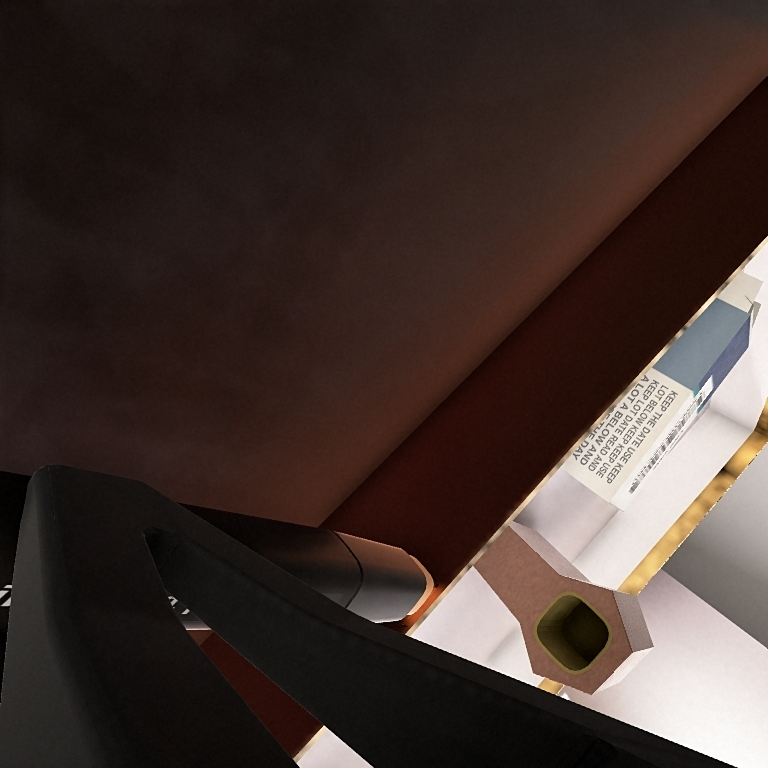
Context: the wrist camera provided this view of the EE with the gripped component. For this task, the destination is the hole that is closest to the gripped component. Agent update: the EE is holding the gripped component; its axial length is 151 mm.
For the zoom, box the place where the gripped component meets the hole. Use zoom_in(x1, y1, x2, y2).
zoom_in(300, 338, 730, 768)
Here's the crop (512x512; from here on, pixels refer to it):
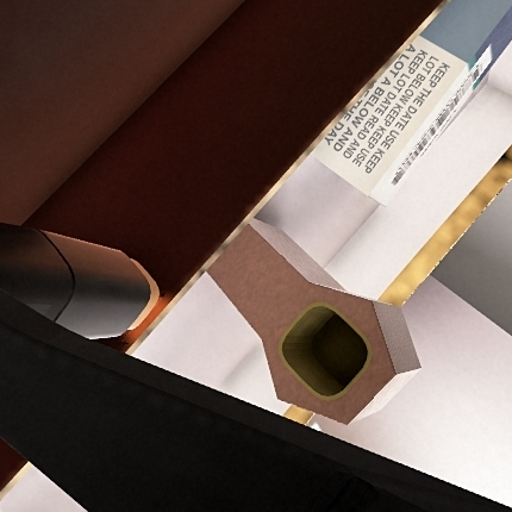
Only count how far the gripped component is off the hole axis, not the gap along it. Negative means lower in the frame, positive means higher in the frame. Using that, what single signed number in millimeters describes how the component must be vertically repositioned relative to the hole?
-11 mm
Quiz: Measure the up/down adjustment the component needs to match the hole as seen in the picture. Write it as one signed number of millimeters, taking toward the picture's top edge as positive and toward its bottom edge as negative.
-11 mm
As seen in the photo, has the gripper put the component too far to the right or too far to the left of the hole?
It has put it too far to the left.
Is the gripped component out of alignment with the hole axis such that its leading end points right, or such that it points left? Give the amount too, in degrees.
right, 5°
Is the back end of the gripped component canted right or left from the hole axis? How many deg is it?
left, 5°
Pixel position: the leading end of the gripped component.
(131, 293)
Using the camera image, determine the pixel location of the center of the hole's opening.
(323, 350)
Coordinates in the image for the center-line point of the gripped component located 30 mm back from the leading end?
(27, 284)
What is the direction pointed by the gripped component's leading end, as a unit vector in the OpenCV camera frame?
[0.55, 0.29, 0.79]
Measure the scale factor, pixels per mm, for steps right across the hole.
3.7
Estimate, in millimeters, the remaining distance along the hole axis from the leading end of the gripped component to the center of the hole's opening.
Hard to tell from nearly end-on: probably 92 to 117 mm. A side view would help.
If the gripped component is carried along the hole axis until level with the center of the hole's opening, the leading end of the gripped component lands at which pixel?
(283, 310)
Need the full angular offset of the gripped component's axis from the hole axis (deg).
5°
